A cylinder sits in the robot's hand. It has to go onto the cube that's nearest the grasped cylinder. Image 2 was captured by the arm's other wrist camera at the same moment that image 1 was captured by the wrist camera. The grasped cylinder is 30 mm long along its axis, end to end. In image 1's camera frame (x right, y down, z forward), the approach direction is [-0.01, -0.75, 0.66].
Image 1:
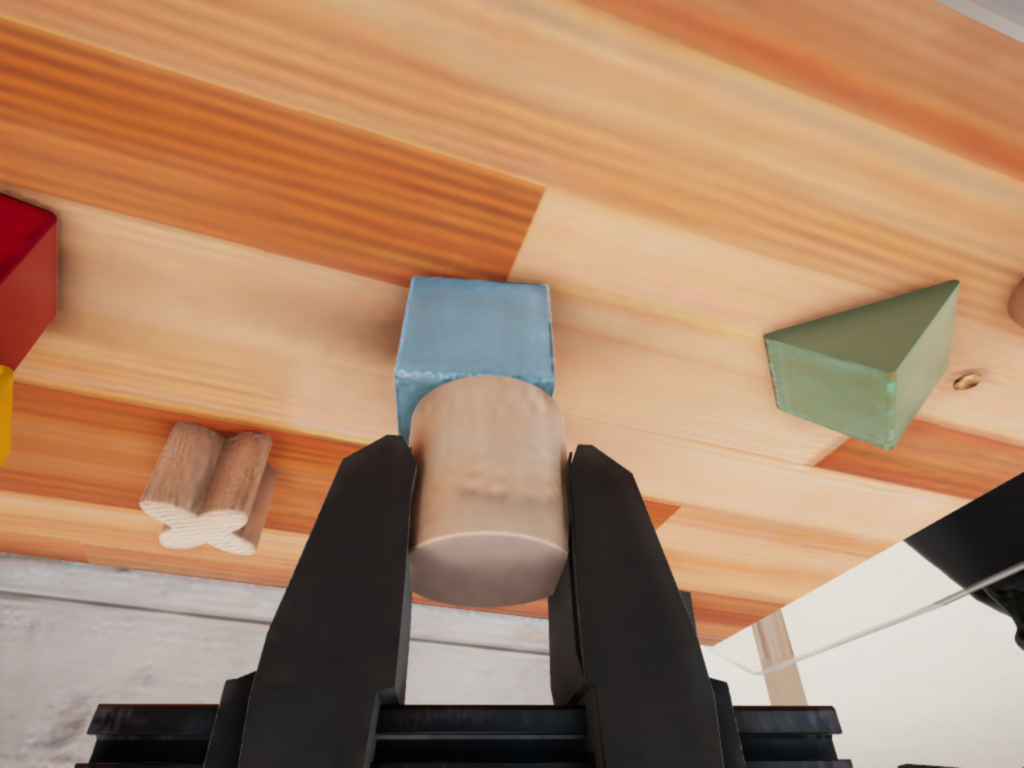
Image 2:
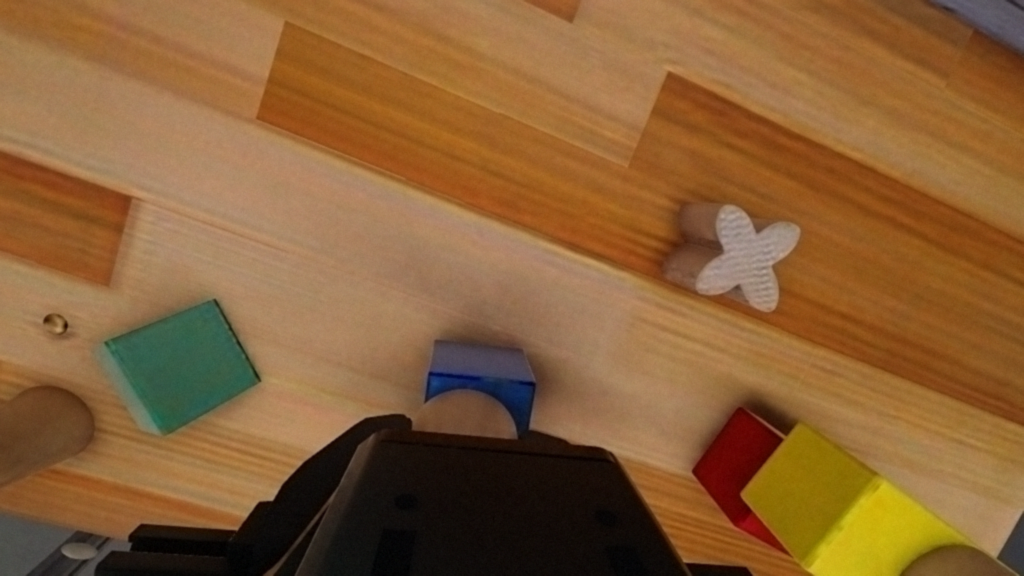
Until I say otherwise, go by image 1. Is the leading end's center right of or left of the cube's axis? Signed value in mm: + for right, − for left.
+3
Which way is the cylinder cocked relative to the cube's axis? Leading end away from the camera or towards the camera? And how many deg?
Towards, 1°
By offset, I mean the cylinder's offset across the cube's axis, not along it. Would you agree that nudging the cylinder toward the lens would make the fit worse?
Yes
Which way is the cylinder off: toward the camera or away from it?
Toward the camera, 3 mm.
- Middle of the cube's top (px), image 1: (471, 429)
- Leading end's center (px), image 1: (488, 423)
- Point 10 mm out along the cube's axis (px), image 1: (469, 472)
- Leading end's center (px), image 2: (462, 439)
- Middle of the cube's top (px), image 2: (475, 430)
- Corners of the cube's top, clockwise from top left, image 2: (426, 371), (537, 382), (520, 484), (414, 477)
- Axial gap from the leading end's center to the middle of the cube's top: 0 mm
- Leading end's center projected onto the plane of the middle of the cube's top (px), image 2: (462, 438)
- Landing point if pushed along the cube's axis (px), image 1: (488, 421)
